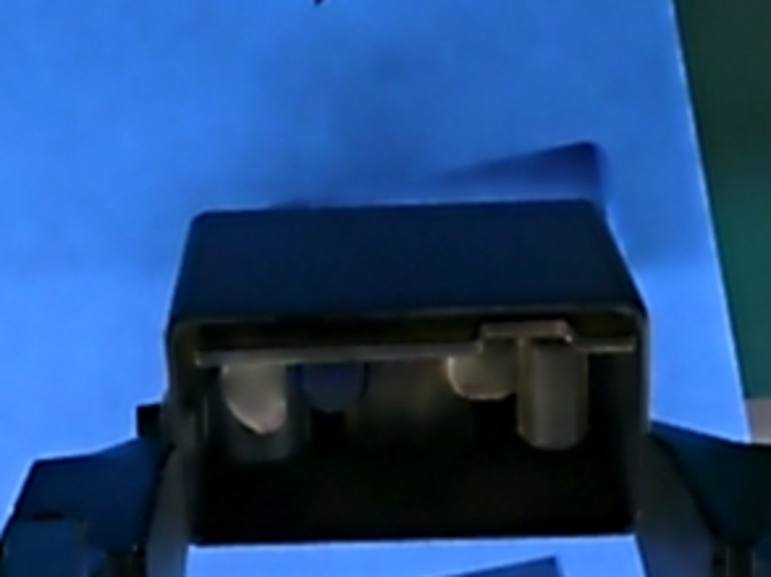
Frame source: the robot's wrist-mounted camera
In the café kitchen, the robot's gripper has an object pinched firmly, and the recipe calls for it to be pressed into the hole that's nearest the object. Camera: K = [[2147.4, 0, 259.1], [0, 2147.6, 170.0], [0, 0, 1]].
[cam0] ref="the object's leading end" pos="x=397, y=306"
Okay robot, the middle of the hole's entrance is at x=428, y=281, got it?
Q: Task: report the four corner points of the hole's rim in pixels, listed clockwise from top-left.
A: x=211, y=218, x=604, y=137, x=643, y=343, x=256, y=421
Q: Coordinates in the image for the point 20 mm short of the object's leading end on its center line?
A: x=402, y=362
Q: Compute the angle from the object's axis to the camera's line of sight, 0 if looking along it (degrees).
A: 18 degrees
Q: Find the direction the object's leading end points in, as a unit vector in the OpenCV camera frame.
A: [0.03, -0.25, 0.97]
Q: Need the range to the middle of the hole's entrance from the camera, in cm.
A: 27.8 cm
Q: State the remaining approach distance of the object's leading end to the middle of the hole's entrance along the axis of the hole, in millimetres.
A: Hard to tell from nearly end-on: roughly 0 to 23 mm. A look from the side would help.
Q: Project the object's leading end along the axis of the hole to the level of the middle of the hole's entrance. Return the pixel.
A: x=390, y=270
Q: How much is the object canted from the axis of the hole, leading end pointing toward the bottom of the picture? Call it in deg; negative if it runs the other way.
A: -4
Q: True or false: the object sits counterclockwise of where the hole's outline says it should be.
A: False.
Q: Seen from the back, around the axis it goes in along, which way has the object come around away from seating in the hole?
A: Clockwise
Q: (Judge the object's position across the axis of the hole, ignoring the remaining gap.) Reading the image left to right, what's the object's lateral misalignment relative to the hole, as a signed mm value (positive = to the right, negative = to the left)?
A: -5 mm
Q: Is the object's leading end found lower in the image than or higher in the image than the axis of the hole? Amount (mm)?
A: higher, 1 mm
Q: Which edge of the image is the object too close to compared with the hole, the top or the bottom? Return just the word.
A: top
